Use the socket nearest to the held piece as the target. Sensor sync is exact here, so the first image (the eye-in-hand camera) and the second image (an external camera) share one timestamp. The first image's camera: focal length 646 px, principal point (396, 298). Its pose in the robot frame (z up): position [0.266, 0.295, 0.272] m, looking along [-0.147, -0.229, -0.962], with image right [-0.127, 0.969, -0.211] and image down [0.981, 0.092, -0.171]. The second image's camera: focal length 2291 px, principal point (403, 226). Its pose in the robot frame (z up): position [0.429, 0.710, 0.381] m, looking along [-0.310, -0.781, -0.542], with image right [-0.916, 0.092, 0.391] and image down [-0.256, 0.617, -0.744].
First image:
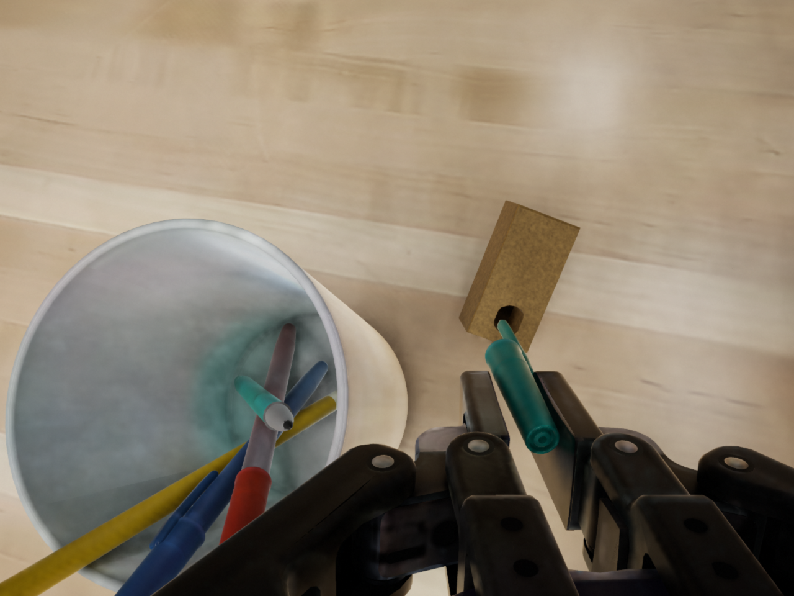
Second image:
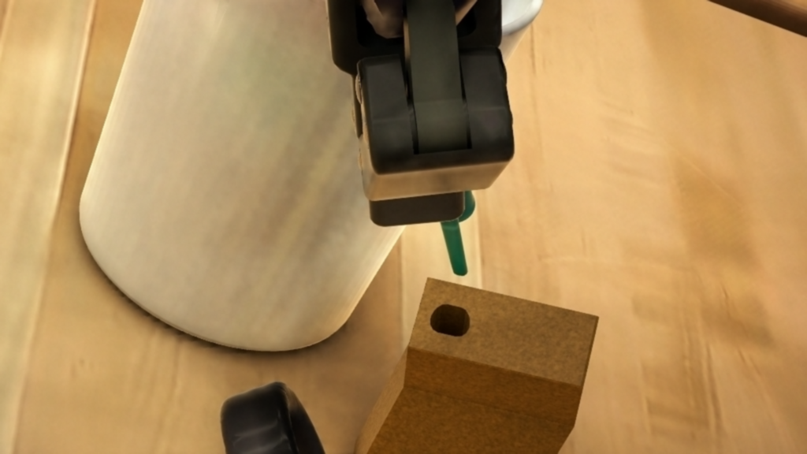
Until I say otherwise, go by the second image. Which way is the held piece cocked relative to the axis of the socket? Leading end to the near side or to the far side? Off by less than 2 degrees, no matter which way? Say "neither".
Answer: far side
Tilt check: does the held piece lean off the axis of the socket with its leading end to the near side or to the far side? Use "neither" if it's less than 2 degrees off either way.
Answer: far side
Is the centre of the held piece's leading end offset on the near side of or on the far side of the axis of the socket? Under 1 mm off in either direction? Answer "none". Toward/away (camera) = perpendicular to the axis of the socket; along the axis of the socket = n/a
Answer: far side
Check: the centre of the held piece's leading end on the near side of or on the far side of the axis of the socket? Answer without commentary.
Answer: far side
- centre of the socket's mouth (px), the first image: (508, 320)
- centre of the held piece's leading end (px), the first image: (501, 323)
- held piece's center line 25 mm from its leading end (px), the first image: (520, 363)
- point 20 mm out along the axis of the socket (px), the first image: (523, 337)
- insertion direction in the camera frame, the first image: [-0.05, -0.22, 0.97]
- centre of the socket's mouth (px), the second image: (450, 320)
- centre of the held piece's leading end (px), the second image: (461, 273)
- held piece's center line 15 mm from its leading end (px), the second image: (454, 240)
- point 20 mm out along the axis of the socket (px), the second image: (456, 275)
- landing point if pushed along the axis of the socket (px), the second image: (457, 302)
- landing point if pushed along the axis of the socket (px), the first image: (493, 313)
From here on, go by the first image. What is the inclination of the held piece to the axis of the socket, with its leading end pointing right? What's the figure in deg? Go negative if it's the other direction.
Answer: -1
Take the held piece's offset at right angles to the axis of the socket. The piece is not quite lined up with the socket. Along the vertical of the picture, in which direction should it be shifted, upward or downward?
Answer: Downward
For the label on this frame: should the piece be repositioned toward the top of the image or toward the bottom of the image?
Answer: Bottom
